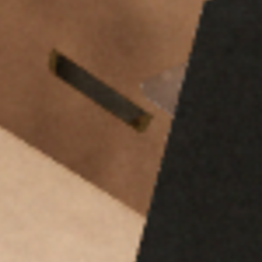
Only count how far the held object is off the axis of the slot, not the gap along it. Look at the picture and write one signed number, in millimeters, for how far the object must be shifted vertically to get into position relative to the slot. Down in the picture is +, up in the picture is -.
-6 mm
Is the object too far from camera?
Yes
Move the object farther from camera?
No
